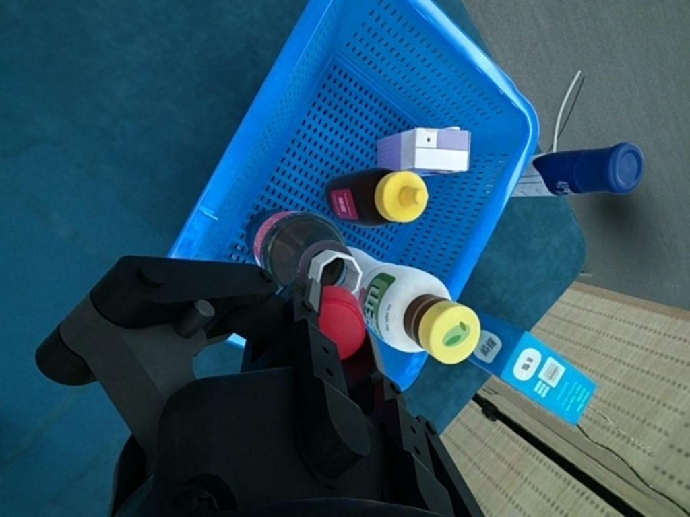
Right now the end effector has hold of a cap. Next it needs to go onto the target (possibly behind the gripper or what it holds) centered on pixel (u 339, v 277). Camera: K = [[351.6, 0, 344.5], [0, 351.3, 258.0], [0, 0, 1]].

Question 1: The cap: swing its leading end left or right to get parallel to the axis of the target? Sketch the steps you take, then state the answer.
Leading end at [331, 314]
20 mm back along its center line: [331, 332]
If it were straight, that would be at [345, 328]
The difference has a component of 12.6 px left
At about 2.15 px/mm, that's 12.6 / 2.15 = 5.9 mm
Its tail end leans asin(5.9 / 20) = 17° that way, so its leading end points right
Answer: Left

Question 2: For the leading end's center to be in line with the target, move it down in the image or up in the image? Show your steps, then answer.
Leading end at [331, 314], target at [339, 277]
Gap along the axis ≈ 5.8 mm
Pushed straight on, it lands at [327, 311]
Its miss has a component of 32.3 px down in the image
Scale that way ≈ 1.9 px/mm
Offset = 32.3 / 1.9 = 17.0 mm
Answer: Up

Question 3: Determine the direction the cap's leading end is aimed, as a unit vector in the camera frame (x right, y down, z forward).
[-0.05, -0.23, 0.97]

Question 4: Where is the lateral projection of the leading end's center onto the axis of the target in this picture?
[343, 280]
